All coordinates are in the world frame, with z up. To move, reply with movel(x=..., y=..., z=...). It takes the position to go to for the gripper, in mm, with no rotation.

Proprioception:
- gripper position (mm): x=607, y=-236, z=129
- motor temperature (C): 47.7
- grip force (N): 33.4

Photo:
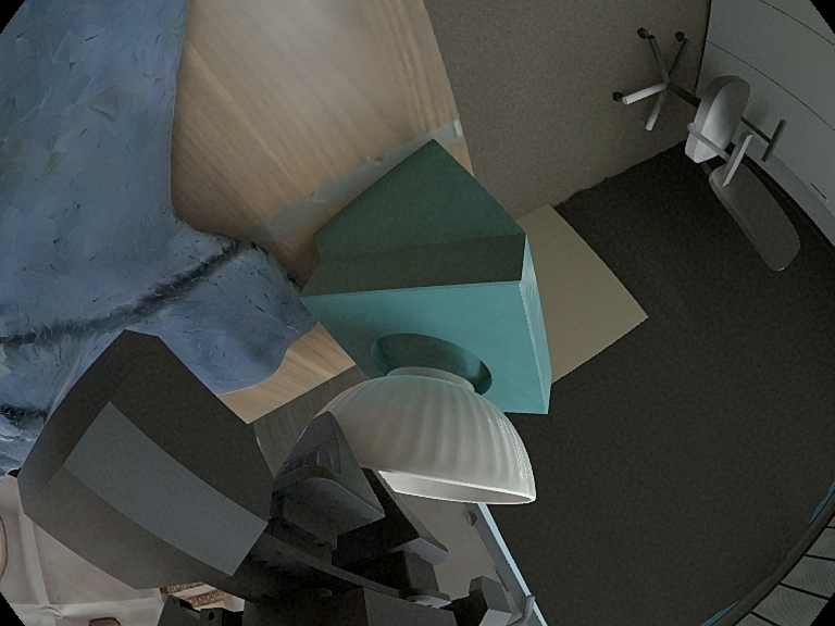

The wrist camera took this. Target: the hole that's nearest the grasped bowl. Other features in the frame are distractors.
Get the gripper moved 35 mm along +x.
movel(x=642, y=-236, z=129)
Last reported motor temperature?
47.7 C
